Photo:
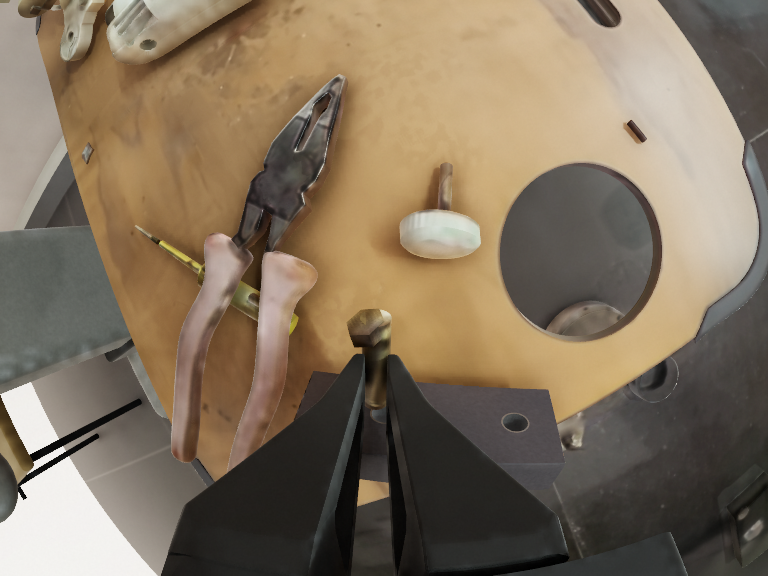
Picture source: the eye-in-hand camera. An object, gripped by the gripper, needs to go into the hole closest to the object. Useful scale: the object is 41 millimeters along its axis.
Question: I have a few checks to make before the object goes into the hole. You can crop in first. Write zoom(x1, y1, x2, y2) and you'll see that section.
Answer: zoom(310, 330, 430, 450)
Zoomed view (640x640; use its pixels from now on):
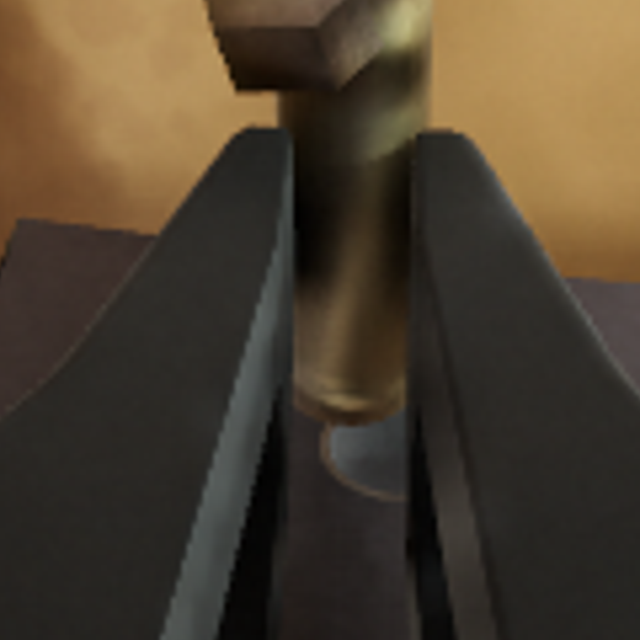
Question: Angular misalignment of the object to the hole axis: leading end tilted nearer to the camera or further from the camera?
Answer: Further
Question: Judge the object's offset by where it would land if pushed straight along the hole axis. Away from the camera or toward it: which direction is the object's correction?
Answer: Away from the camera.
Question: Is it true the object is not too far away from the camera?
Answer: Yes
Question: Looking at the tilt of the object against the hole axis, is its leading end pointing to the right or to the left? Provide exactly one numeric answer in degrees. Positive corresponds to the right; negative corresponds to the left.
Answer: 0
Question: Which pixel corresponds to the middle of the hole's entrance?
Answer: [400, 445]
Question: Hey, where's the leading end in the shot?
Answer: [349, 389]
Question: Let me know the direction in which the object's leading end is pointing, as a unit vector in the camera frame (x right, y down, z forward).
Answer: [0.00, 0.81, 0.59]
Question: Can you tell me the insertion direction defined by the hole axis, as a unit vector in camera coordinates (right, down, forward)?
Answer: [0.00, 0.85, 0.53]
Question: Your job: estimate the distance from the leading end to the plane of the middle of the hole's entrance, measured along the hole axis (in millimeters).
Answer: 8.7 mm
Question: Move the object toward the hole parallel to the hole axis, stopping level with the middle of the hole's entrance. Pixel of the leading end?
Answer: [350, 469]
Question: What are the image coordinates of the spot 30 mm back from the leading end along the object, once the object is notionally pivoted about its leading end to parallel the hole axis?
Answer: [344, 43]
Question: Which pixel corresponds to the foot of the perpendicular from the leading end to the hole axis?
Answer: [401, 365]
